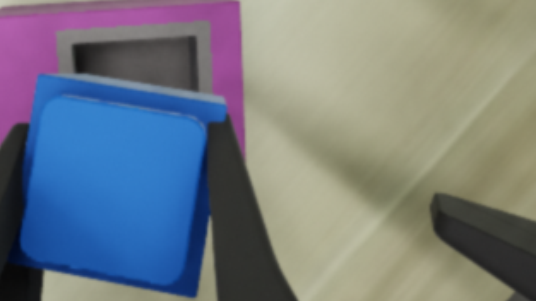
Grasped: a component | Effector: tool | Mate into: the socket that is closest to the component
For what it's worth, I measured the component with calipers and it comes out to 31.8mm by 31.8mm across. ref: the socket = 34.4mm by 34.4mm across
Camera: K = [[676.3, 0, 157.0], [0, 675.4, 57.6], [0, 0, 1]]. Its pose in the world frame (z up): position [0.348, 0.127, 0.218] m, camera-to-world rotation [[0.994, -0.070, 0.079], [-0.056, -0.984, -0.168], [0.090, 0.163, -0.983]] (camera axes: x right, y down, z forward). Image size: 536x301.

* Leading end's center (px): [141, 156]
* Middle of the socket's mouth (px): [138, 100]
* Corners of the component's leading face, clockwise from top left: [82, 73], [225, 96], [201, 241], [59, 214]
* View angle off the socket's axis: 13°
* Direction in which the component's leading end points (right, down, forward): [0.09, 0.02, 1.00]
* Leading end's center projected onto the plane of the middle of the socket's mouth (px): [132, 112]
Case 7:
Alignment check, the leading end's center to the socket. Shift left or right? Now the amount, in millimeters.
1.7 mm right
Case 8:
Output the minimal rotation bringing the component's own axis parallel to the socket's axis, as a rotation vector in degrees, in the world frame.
[11, 10, 0]
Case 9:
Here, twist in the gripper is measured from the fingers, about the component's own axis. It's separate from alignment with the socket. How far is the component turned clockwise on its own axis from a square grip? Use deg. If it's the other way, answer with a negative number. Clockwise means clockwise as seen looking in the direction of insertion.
11
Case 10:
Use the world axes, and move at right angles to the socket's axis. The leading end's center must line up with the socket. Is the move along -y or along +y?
+y
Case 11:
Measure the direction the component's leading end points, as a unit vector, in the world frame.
[0.16, -0.19, -0.97]
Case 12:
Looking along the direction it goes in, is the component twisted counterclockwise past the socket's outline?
No.
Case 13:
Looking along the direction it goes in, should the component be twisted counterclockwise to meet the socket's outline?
Yes.
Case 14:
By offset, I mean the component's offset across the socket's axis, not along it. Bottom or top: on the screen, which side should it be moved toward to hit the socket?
top
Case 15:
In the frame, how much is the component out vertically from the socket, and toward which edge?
3.2 mm, toward the bottom edge
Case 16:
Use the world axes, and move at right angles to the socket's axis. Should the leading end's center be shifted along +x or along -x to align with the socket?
+x
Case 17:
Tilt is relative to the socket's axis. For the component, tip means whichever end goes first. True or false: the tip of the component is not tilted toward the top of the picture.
True
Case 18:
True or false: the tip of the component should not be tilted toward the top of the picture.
False
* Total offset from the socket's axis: 3.6 mm
